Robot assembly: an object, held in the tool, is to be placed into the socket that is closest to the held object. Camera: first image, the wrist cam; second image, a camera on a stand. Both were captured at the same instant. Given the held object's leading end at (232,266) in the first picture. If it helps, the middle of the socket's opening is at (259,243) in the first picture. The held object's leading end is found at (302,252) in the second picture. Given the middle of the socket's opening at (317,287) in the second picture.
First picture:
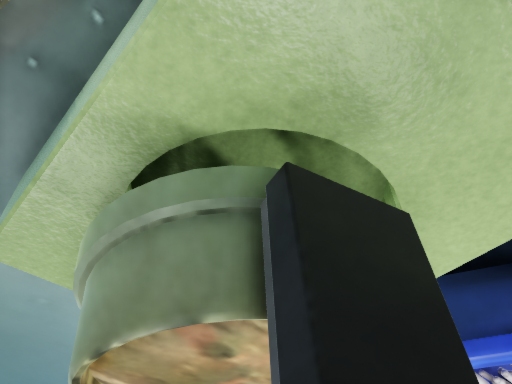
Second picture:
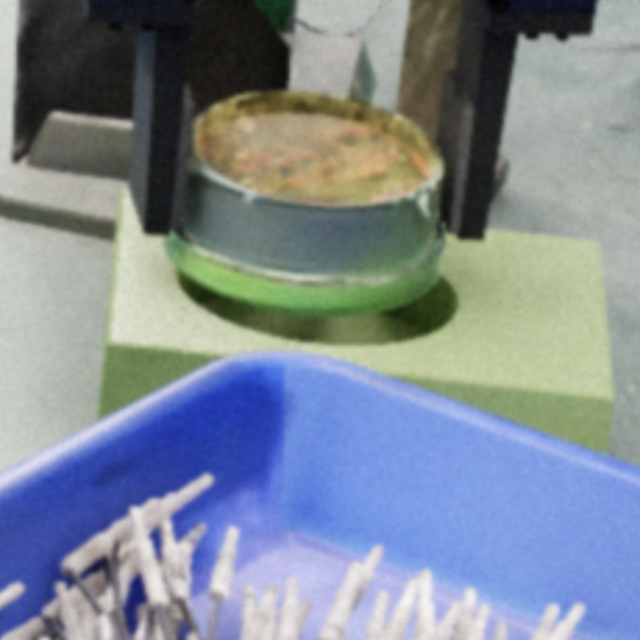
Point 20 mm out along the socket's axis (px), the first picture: (260,309)
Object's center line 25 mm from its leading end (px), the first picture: (236,363)
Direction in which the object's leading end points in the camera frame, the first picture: [-0.07, -0.73, 0.68]
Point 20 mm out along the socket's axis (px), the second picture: (326,217)
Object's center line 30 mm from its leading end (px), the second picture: (314,151)
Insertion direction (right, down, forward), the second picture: [-0.14, 0.92, 0.36]
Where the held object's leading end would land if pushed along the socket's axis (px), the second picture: (298,277)
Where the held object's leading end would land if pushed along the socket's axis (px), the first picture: (233,244)
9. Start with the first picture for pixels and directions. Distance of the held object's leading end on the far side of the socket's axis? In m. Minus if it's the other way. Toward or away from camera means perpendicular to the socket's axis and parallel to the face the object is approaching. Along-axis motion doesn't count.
0.0006
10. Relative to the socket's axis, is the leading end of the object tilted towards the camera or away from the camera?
Towards
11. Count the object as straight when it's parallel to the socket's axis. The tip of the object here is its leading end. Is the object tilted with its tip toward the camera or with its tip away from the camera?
It's tilted 4° with its tip toward the camera.
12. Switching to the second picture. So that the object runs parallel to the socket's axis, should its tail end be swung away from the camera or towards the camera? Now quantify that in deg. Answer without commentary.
Away, 5°
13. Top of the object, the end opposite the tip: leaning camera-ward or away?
Camera-ward
